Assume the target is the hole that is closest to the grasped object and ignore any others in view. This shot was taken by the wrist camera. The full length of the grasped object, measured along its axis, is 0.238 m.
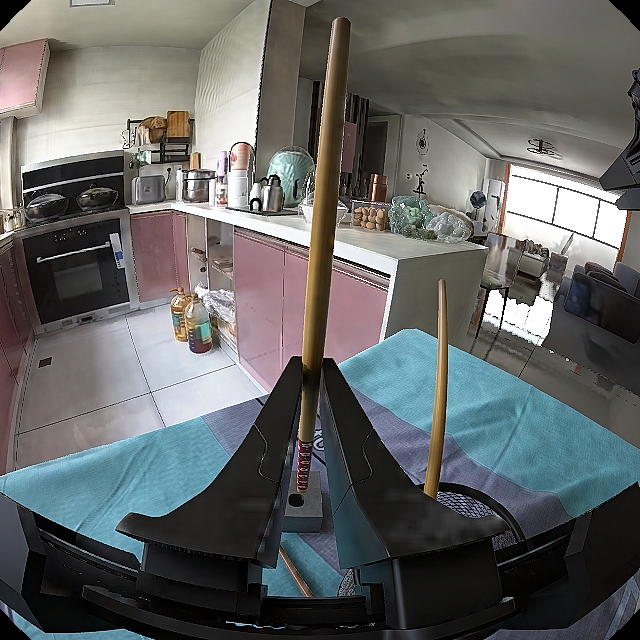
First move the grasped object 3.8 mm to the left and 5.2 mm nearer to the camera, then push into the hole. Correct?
Not yet. Tilt the grasped object's top 12 degrees further from the camera, pivoting on its lower end. Then make that move, and slide it straight in.
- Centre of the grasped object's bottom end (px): [302, 488]
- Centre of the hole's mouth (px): [296, 500]
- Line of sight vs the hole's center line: 29 degrees
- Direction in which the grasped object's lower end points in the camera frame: [-0.07, 0.78, 0.63]
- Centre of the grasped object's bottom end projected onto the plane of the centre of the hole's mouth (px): [301, 494]
